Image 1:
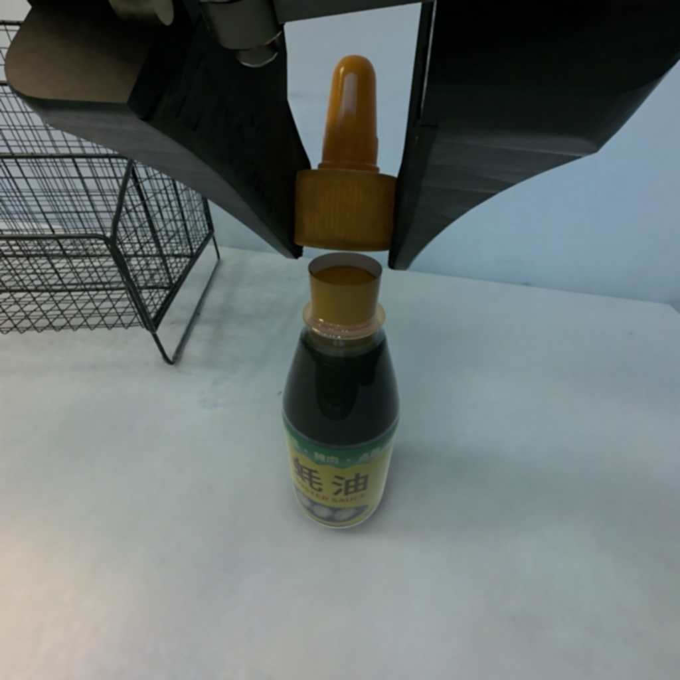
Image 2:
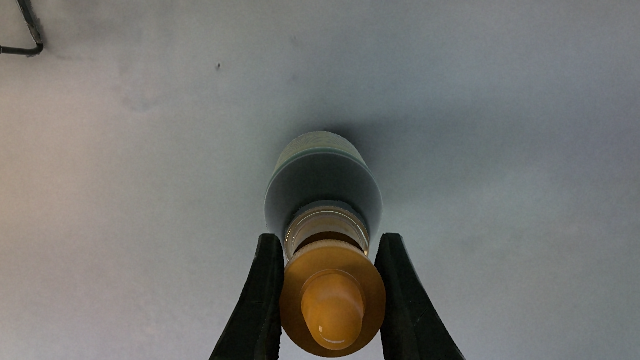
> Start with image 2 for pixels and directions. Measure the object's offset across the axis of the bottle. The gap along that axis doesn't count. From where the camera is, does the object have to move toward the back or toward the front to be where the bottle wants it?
front
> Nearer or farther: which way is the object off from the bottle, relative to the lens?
Farther
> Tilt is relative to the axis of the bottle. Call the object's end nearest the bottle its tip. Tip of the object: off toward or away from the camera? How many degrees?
Away, 16°
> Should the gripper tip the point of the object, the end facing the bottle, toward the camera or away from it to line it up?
Toward the camera
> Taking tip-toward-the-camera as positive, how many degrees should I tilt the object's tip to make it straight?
16 degrees
